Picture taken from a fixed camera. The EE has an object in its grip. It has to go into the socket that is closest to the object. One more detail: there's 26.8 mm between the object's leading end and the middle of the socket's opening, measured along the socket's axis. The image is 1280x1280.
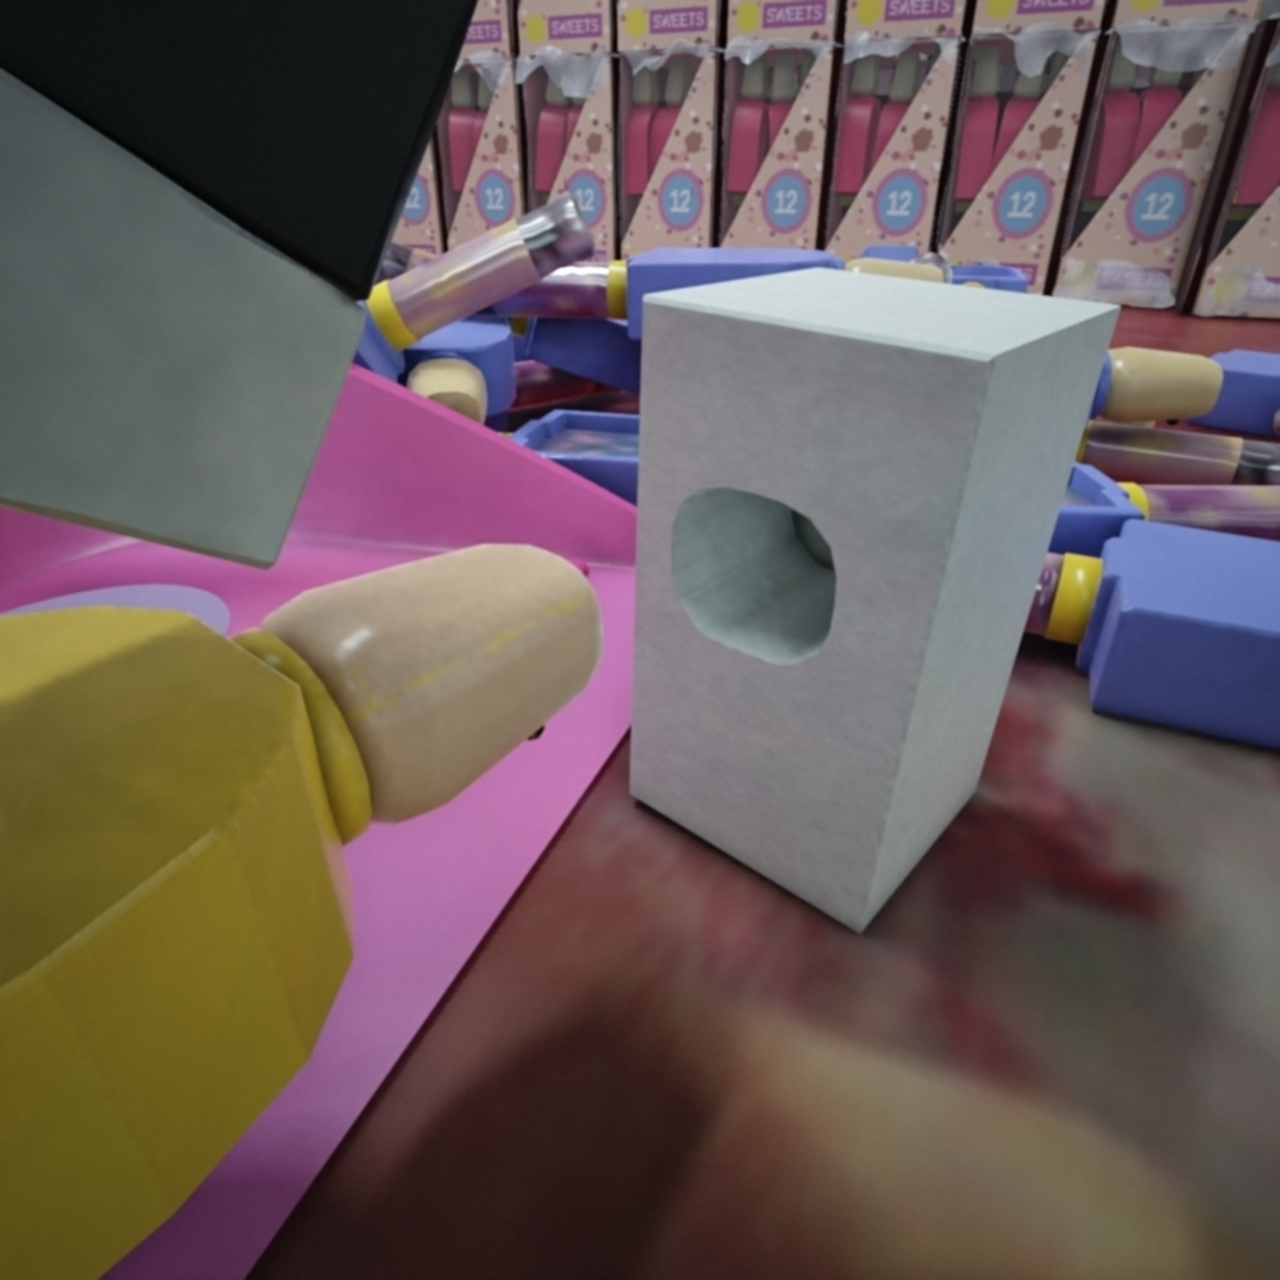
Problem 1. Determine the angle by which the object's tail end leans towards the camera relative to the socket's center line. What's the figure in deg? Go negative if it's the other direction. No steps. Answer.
-1
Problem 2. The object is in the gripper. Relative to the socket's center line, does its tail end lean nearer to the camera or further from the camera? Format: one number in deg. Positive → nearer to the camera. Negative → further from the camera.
-1
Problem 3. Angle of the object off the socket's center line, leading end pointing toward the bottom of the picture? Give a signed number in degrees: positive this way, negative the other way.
-1
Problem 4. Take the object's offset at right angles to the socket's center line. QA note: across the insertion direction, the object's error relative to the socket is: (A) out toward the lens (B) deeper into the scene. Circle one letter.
B
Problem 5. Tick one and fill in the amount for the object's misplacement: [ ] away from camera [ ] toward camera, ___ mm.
Away from camera, 8.4 mm
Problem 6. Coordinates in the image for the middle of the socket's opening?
(747, 576)
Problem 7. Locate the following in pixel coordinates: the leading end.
(555, 606)
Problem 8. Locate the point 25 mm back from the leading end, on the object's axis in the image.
(392, 689)
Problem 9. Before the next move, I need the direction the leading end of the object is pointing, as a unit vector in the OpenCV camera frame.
[0.66, -0.39, 0.65]
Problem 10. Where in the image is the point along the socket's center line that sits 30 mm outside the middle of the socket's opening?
(604, 656)
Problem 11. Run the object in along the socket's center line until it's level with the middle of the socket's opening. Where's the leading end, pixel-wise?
(683, 545)
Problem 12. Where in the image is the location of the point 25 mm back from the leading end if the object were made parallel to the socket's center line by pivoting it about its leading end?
(391, 684)
